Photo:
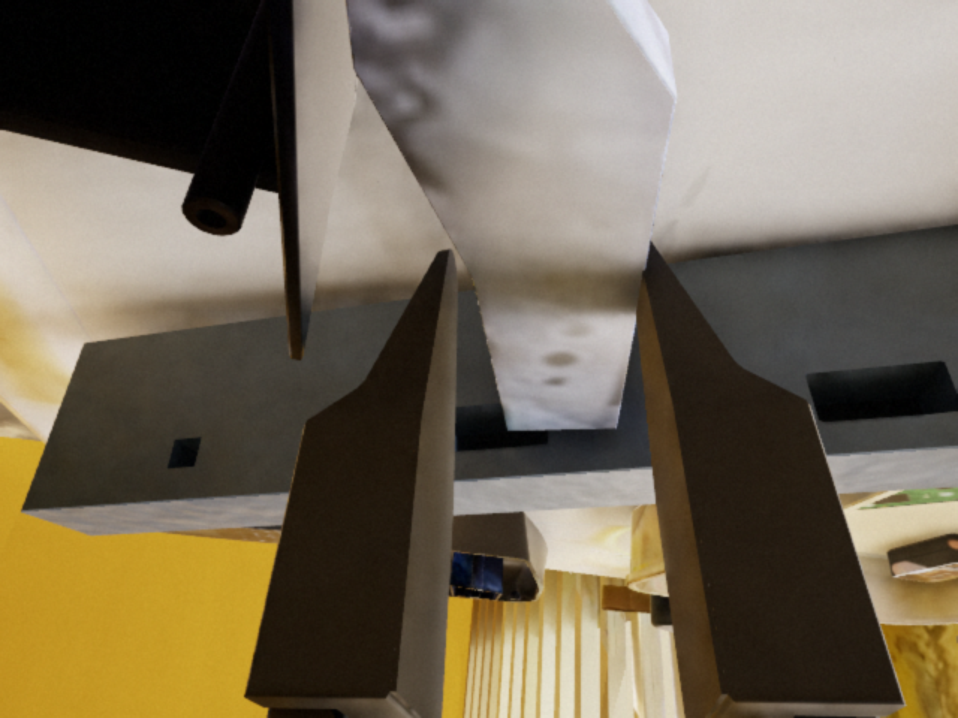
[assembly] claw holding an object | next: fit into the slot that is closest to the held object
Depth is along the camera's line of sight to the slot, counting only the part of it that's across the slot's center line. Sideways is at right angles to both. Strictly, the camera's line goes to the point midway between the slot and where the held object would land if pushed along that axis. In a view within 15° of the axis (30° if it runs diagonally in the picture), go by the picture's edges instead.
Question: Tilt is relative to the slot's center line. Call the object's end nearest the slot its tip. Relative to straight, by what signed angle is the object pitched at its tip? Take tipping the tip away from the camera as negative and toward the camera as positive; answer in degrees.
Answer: -5.4°
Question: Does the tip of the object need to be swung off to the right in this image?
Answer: Yes.
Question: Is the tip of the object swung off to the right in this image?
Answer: No.
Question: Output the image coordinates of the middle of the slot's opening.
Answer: [490, 426]
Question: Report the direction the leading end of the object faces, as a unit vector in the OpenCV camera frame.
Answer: [0.15, 0.44, 0.89]
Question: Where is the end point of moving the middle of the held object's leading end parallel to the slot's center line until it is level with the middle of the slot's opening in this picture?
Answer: [561, 415]
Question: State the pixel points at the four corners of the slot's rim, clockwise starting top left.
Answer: [437, 408], [546, 398], [548, 444], [435, 453]
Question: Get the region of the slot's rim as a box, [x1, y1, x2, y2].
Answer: [435, 398, 548, 453]
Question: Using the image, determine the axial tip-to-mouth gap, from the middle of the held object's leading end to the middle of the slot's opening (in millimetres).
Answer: 2.2 mm
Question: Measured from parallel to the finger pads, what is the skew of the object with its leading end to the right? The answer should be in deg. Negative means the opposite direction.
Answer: +1.1
